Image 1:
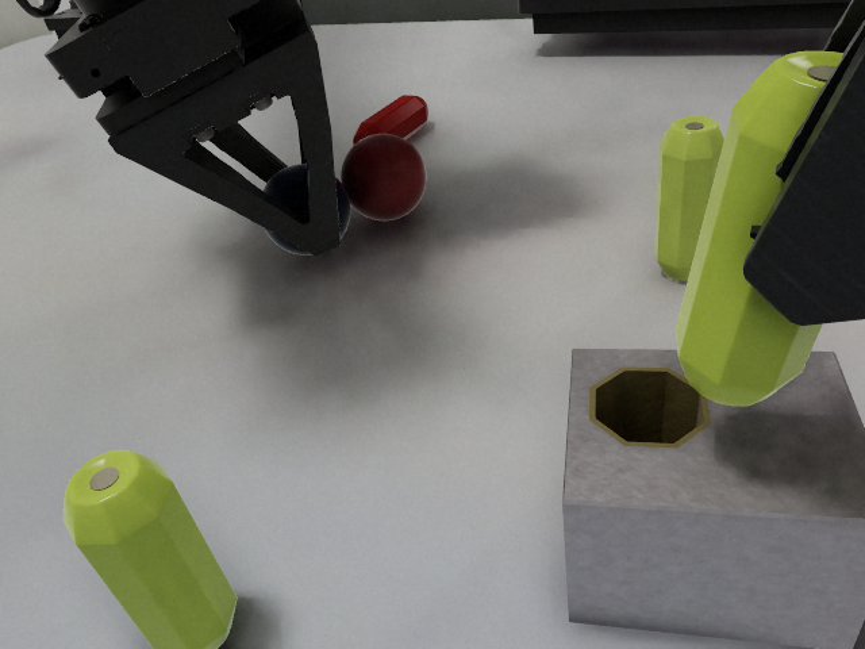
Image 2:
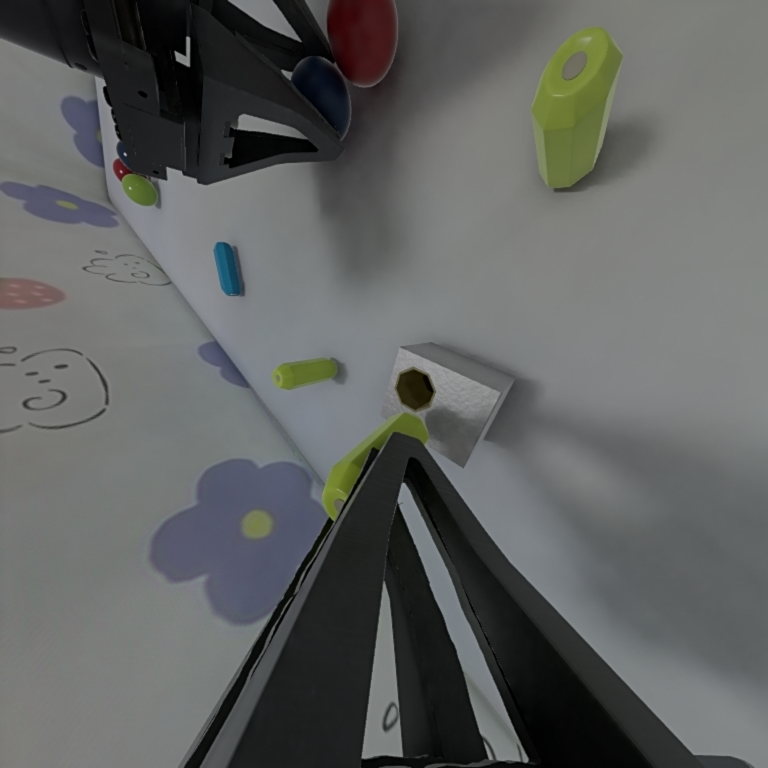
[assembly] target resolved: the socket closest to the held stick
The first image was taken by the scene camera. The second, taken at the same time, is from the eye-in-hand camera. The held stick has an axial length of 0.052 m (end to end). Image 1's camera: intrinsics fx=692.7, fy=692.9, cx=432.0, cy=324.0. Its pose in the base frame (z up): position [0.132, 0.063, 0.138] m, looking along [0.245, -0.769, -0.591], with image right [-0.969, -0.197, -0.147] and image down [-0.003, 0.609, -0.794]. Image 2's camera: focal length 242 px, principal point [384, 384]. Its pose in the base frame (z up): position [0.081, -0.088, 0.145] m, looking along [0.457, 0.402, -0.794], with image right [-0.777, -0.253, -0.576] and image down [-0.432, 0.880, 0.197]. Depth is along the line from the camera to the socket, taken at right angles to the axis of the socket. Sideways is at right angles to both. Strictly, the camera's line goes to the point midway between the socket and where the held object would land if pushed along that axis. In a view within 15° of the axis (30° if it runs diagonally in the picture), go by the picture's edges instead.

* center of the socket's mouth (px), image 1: [647, 404]
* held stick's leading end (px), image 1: [725, 379]
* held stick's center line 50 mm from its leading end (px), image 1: [826, 86]
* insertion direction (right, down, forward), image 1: [0.15, 0.79, 0.59]
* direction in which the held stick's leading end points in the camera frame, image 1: [0.03, 0.77, 0.64]
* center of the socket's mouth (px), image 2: [414, 389]
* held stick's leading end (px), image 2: [412, 427]
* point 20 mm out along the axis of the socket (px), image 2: [392, 399]
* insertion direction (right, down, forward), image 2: [0.58, -0.20, 0.79]
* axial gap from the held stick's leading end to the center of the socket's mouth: 16 mm
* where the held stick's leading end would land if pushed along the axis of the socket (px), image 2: [427, 416]
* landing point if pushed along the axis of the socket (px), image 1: [717, 443]
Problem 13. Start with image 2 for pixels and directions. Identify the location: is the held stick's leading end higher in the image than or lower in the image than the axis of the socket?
lower
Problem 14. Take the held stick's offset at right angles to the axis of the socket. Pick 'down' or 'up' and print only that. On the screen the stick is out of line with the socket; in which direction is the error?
down
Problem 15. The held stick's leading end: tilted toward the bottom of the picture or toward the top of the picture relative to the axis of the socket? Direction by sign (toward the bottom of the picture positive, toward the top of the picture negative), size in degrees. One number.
-7
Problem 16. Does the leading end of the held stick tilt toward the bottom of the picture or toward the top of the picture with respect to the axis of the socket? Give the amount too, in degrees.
up, 7°
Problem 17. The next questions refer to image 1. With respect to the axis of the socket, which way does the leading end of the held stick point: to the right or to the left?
left
